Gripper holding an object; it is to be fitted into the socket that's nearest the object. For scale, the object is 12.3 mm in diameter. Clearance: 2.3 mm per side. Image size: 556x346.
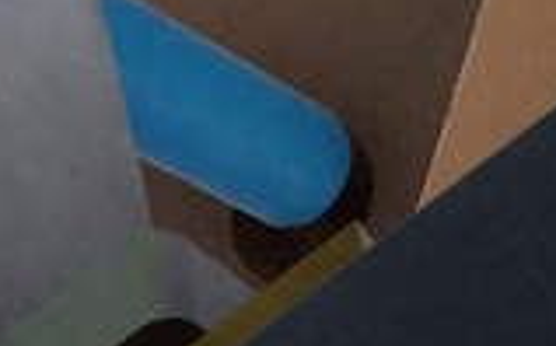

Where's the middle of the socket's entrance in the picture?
[300, 201]
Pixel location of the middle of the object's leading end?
[299, 167]
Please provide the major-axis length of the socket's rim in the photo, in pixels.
176
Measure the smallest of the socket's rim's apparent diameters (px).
130
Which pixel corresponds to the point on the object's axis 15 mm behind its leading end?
[204, 115]
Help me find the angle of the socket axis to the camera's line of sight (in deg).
43
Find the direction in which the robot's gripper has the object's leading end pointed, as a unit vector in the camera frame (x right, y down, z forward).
[0.64, 0.39, 0.66]
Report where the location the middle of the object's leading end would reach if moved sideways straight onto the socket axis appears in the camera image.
[294, 197]
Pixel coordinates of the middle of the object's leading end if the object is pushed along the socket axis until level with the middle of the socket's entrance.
[306, 171]
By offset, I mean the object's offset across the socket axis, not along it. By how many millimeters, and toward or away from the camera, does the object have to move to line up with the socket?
1 mm toward the camera.
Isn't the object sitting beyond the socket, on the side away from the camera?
Yes
